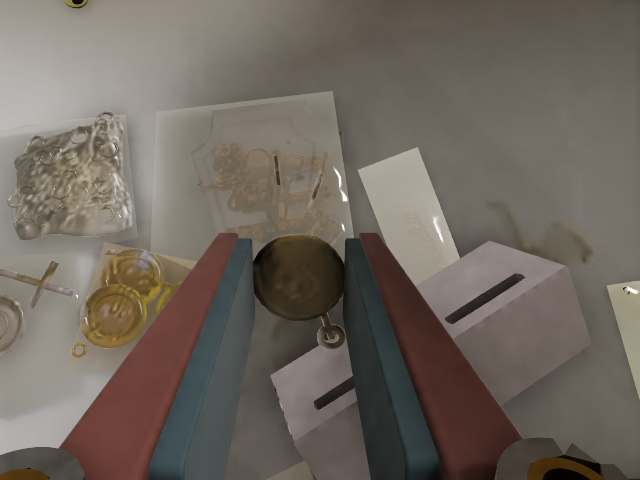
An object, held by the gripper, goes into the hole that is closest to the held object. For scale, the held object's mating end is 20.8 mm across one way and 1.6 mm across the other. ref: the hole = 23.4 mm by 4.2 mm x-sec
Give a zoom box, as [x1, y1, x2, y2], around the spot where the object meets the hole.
[210, 180, 510, 480]
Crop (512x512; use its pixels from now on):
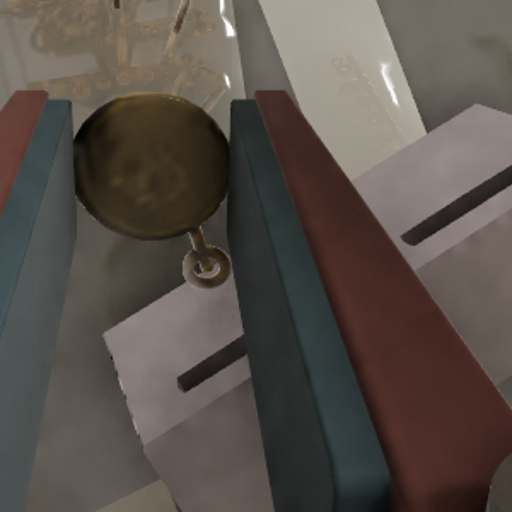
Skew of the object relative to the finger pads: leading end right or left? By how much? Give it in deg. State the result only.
Right, 26°
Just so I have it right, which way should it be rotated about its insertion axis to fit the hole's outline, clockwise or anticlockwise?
Anticlockwise
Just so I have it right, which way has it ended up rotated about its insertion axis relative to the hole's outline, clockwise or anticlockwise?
Clockwise
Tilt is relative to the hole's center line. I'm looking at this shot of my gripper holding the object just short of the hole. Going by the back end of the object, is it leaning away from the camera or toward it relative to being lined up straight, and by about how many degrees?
Toward the camera, 4°
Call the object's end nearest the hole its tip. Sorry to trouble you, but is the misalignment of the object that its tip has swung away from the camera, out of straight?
Yes
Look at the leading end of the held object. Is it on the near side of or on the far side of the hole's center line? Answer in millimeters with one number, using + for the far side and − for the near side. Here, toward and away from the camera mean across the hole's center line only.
2.9
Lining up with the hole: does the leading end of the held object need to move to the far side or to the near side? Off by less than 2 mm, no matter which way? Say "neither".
Near side
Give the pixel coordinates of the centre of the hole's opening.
(249, 341)
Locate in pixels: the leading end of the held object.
(216, 286)
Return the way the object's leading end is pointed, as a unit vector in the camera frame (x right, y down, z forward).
[0.42, 0.82, 0.38]
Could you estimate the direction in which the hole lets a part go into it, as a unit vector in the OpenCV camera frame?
[0.43, 0.84, 0.32]
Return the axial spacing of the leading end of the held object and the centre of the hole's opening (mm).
8.5 mm
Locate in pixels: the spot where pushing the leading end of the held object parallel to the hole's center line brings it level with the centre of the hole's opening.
(241, 331)
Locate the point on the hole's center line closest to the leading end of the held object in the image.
(224, 295)
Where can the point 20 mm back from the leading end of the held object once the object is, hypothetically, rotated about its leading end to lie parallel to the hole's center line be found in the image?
(152, 169)
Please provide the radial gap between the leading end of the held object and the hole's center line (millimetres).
2.9 mm
